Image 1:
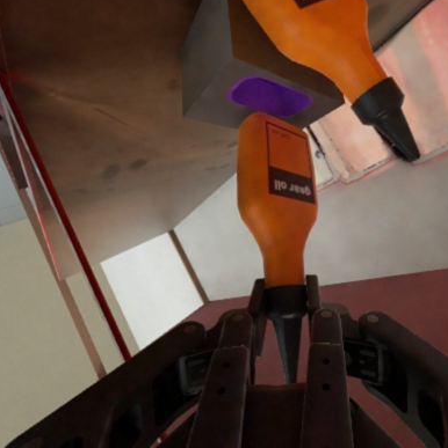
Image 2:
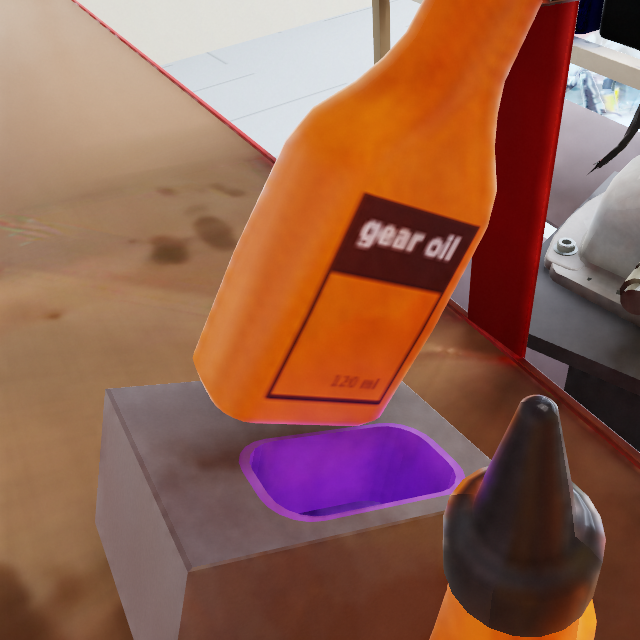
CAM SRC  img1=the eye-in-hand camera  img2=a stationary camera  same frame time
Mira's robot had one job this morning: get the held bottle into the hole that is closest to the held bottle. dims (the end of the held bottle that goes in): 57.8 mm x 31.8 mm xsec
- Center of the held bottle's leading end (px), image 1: [274, 130]
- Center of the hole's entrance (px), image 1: [272, 99]
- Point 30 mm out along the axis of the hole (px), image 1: [277, 137]
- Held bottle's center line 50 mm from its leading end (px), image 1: [278, 186]
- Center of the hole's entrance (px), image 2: [355, 466]
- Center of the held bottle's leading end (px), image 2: [286, 394]
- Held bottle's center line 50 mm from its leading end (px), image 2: [363, 240]
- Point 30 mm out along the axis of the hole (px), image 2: [379, 371]
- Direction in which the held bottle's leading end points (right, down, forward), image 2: [-0.41, 0.82, 0.39]
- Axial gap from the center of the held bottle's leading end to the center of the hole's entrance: 13.2 mm
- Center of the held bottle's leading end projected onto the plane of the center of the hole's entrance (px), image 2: [278, 433]
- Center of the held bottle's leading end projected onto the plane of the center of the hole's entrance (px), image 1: [272, 116]
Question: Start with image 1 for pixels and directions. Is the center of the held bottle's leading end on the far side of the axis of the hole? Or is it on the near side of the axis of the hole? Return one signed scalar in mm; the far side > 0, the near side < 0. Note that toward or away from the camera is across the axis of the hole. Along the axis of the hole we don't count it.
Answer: 24.4
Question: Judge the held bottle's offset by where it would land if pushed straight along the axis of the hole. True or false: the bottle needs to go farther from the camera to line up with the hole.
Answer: False
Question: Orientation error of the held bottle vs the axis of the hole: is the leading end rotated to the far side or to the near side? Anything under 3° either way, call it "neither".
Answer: Far side
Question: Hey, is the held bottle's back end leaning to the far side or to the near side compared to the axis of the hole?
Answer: Near side
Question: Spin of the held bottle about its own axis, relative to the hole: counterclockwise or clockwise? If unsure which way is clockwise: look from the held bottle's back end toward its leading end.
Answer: Counterclockwise
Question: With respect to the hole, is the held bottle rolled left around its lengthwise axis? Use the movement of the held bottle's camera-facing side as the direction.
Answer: Yes
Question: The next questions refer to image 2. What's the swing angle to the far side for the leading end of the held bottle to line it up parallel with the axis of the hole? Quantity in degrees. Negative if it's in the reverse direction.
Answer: 0
